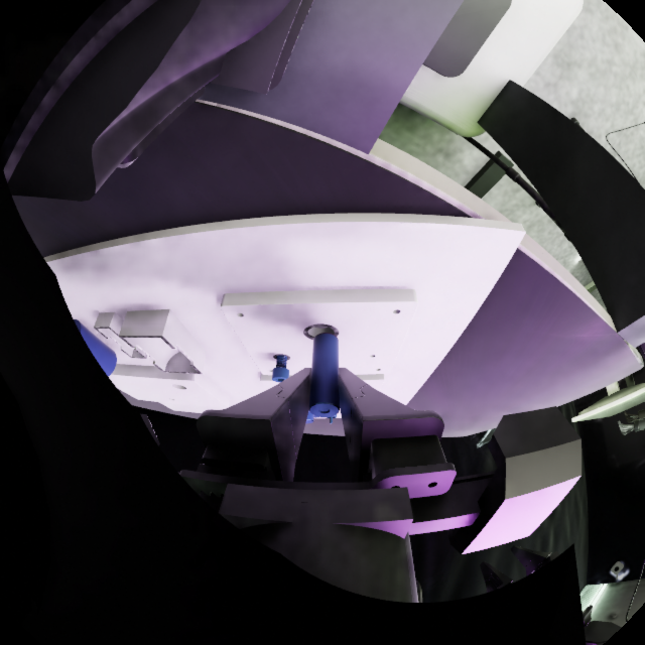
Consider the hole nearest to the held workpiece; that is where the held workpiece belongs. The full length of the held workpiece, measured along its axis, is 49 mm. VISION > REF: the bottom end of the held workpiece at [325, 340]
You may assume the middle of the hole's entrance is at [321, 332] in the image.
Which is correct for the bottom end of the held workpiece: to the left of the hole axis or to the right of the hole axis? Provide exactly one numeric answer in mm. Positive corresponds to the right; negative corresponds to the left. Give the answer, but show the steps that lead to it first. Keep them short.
Leading end at [325, 340], hole at [321, 332]
Gap along the axis ≈ 5.8 mm
Pushed straight in, it lands at [326, 332]
Its miss has a component of 4.9 px to the right
Scale that way ≈ 1.6 px/mm
Offset = 4.9 / 1.6 = 3.1 mm
So: 3.1

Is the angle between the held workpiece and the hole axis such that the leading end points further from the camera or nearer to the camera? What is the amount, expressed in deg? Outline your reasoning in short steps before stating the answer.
If it were straight, the held workpiece would be seen about 63° from end-on
It's seen about 47° from end-on
Its rear end leans 63 - 47 = 16° nearer to the camera, so its leading end points further from the camera
So: Further, 16°

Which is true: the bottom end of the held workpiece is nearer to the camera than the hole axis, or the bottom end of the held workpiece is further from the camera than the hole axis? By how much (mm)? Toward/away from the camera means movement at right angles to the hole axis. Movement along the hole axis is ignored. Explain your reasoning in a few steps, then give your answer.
Leading end at [325, 340], hole at [321, 332]
Gap along the axis ≈ 5.8 mm
Pushed straight in, it lands at [326, 332]
Its miss has a component of 0.3 px nearer to the camera
Scale that way ≈ 0.76 px/mm
Offset = 0.3 / 0.76 = 0.4 mm
So: Nearer, 0.4 mm

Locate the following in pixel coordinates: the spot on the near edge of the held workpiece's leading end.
[326, 331]

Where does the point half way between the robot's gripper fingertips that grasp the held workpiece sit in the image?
[327, 372]

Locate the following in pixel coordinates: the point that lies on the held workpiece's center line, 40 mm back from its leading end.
[324, 396]

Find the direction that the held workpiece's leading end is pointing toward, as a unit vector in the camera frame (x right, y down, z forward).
[0.03, -0.69, 0.72]

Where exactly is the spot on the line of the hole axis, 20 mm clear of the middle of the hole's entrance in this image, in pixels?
[320, 362]

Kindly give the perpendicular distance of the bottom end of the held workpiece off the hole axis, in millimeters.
3.1 mm
